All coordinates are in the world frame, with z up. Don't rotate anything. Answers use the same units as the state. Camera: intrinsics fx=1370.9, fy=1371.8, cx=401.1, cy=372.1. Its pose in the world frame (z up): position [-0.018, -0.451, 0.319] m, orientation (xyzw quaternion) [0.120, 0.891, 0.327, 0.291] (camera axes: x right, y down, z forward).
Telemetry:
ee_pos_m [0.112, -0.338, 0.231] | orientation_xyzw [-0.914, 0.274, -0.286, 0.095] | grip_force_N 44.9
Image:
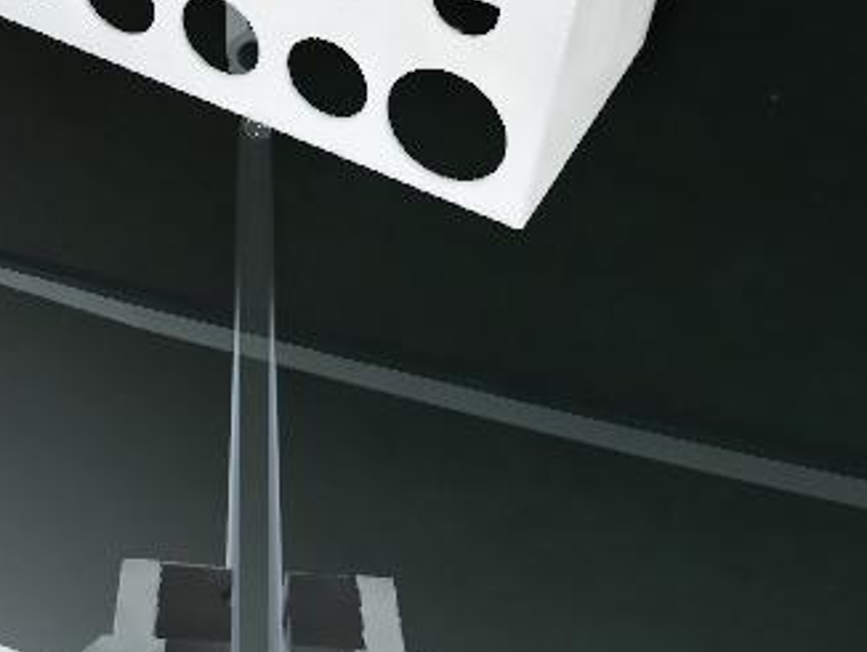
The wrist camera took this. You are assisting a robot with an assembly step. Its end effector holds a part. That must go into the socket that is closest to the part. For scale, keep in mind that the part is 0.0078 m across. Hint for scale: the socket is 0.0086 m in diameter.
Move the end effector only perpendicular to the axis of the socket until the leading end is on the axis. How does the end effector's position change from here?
[0.000, 0.000, 0.000]
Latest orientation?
[-0.914, 0.274, -0.286, 0.095]
